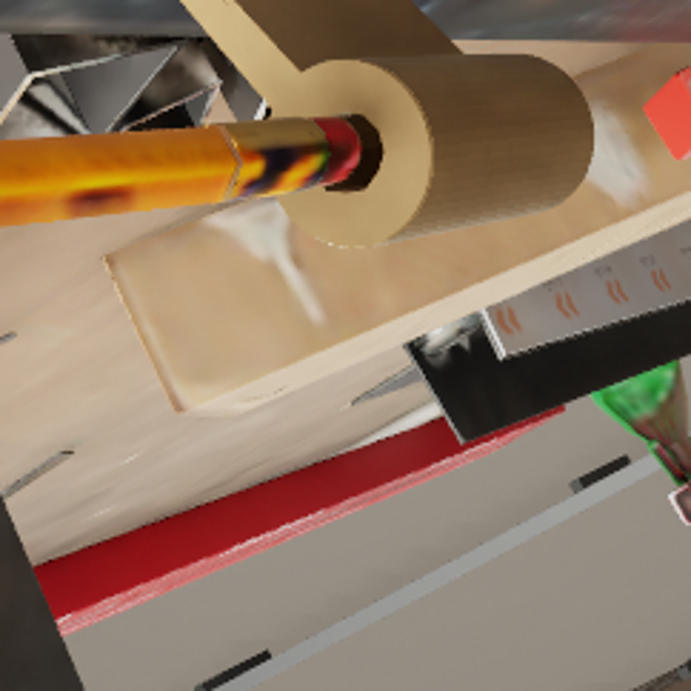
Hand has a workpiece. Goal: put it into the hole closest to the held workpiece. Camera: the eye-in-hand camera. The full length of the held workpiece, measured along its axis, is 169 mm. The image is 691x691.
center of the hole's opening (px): [345, 153]
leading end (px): [338, 149]
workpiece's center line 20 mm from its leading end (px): [228, 160]
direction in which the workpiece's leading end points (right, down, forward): [0.65, 0.03, 0.76]
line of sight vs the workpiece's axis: 33°
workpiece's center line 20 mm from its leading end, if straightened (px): [241, 160]
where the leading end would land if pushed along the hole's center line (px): [350, 148]
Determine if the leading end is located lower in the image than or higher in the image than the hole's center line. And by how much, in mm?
0.5 mm higher
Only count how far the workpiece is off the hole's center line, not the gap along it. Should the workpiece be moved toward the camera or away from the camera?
away from the camera
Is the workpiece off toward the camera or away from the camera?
toward the camera
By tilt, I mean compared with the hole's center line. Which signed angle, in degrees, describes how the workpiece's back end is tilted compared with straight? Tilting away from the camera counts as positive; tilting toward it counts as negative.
+5°
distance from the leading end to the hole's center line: 0.9 mm
